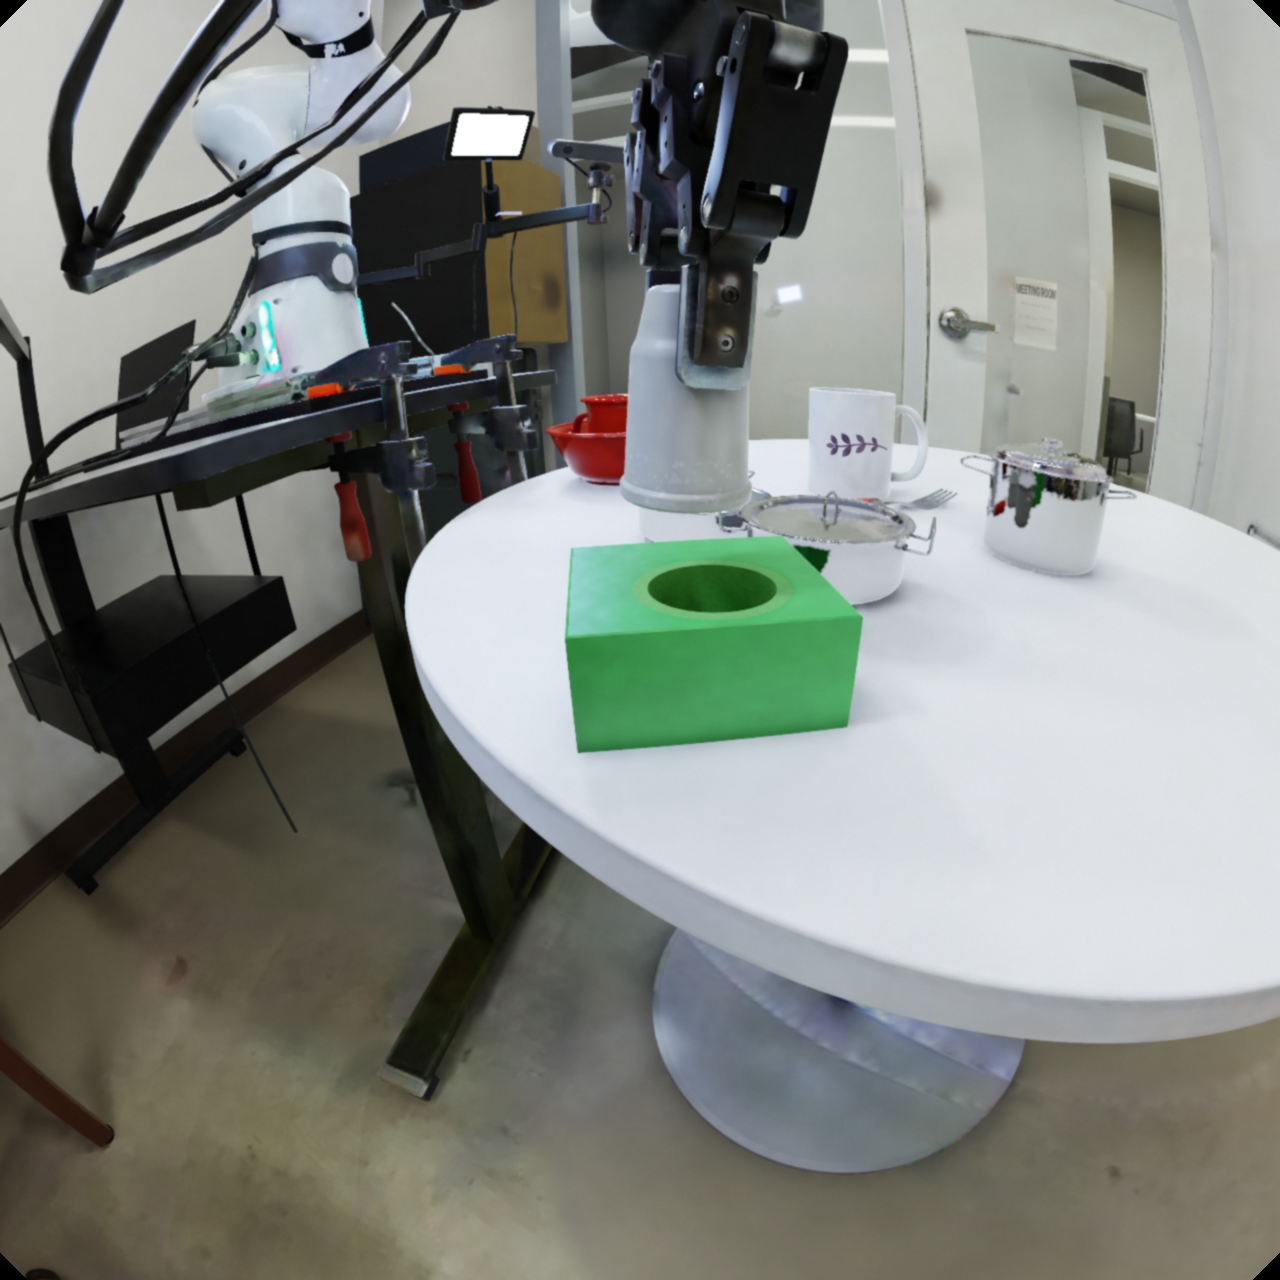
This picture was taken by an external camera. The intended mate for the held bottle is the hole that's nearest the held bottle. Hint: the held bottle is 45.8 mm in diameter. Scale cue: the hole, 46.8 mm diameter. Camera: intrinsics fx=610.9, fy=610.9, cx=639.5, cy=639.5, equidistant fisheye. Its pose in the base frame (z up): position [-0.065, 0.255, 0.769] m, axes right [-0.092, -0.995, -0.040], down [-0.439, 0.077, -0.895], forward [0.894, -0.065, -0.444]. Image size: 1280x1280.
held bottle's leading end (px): (685, 493)
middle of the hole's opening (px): (712, 586)
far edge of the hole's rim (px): (711, 564)
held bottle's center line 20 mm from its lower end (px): (687, 438)
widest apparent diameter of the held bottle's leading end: 131 px
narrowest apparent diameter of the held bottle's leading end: 38 px
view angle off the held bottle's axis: 73 degrees
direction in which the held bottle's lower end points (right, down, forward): [0.00, 0.86, 0.51]
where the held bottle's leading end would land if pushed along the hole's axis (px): (687, 582)
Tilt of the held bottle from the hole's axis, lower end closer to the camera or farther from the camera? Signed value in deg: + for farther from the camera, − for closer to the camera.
4
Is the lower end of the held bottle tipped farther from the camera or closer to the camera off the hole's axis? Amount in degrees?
4 degrees farther
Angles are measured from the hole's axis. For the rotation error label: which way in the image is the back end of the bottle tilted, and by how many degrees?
Right, 3°
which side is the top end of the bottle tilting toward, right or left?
right
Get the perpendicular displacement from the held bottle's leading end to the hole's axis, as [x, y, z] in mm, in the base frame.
[-5.4, -8.4, 0.0]
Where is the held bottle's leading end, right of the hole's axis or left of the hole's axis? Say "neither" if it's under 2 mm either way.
left
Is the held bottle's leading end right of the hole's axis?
no
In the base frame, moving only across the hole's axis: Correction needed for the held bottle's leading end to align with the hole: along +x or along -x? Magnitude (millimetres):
5 mm -x
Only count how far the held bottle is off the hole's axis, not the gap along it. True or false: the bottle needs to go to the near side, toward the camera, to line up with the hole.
True
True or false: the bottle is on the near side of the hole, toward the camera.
False
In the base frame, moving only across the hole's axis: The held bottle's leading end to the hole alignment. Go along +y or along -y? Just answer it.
-y
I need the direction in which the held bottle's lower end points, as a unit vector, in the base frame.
[0.08, 0.04, -1.00]
